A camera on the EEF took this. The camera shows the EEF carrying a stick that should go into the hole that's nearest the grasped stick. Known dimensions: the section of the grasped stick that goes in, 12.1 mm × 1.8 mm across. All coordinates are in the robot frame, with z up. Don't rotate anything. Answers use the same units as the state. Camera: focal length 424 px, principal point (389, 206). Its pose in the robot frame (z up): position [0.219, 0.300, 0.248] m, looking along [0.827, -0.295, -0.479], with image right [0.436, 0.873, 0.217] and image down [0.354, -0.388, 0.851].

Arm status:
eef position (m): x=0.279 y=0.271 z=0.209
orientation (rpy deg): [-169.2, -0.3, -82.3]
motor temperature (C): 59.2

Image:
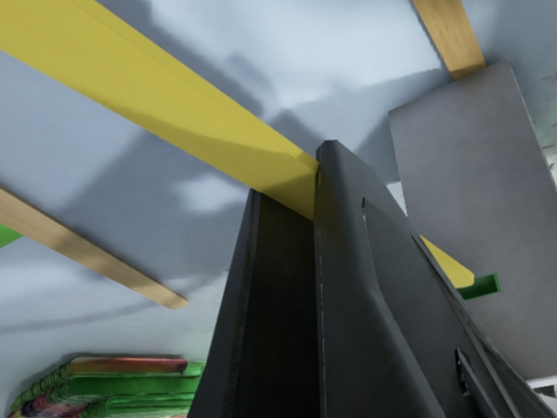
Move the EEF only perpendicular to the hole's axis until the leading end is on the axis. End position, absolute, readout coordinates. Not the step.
x=0.279 y=0.271 z=0.209

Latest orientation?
[-169.2, -0.3, -82.3]

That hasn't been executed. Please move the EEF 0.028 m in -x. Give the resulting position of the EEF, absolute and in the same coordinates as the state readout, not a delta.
x=0.251 y=0.271 z=0.209
